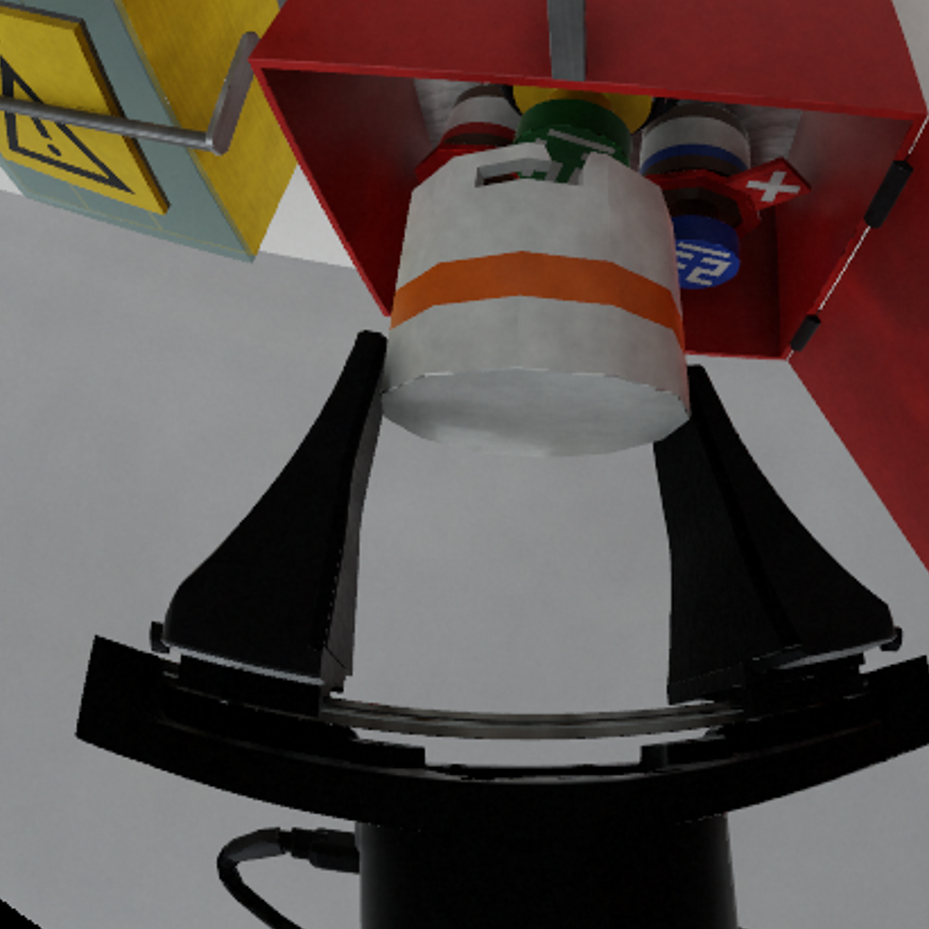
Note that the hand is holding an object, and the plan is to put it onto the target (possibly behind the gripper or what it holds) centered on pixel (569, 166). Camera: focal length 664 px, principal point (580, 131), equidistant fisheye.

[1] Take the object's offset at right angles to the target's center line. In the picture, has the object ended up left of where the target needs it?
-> Yes
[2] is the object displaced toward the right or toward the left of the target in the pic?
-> toward the left
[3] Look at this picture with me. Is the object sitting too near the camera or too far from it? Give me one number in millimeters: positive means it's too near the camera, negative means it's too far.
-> +7.5 mm
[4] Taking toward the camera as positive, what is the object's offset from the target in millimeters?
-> 7.5 mm
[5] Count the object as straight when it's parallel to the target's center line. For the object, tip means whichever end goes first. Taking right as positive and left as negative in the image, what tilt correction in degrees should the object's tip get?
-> 7.7°
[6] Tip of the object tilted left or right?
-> Left
